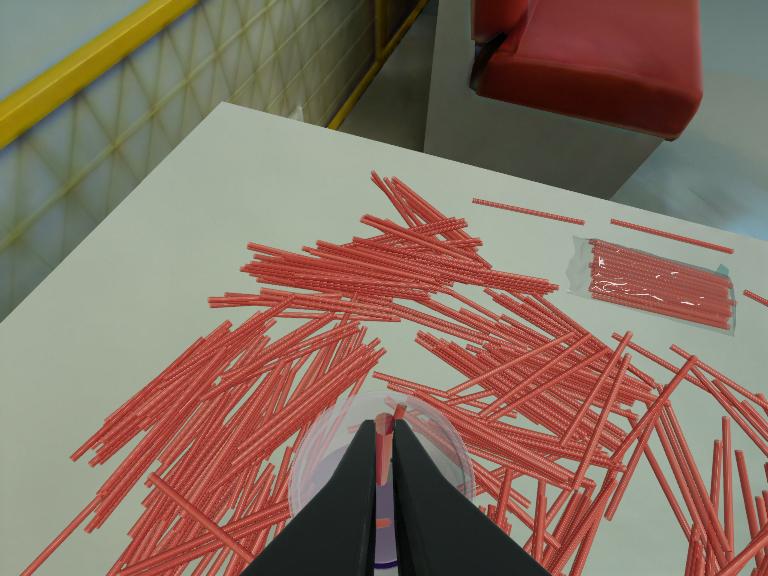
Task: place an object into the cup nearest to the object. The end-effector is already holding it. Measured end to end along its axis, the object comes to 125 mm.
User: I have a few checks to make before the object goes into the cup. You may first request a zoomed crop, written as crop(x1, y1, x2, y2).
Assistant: crop(170, 266, 480, 576)
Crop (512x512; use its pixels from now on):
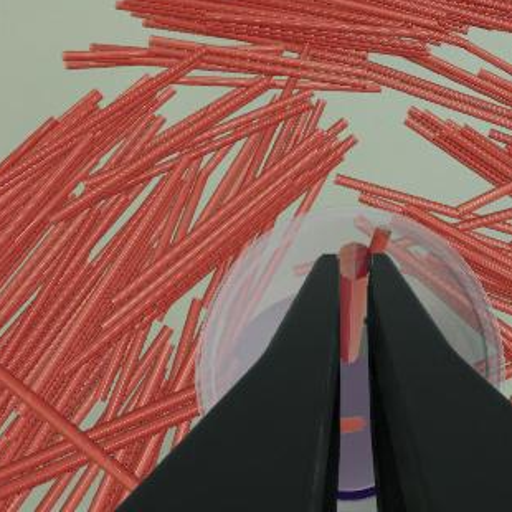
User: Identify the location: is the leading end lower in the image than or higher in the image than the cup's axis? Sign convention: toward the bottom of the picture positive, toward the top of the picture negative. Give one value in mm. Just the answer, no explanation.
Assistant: 0
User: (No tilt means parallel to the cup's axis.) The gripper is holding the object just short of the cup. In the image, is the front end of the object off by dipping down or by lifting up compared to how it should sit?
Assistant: up
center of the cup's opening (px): (350, 353)
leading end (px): (348, 353)
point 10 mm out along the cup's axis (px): (351, 347)
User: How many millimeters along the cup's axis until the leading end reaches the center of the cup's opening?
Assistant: Hard to tell from nearly end-on: about 0 to 9 mm. A look from the side would help.
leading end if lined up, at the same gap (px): (350, 352)
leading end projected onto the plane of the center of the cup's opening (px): (348, 354)
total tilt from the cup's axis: 3.4°
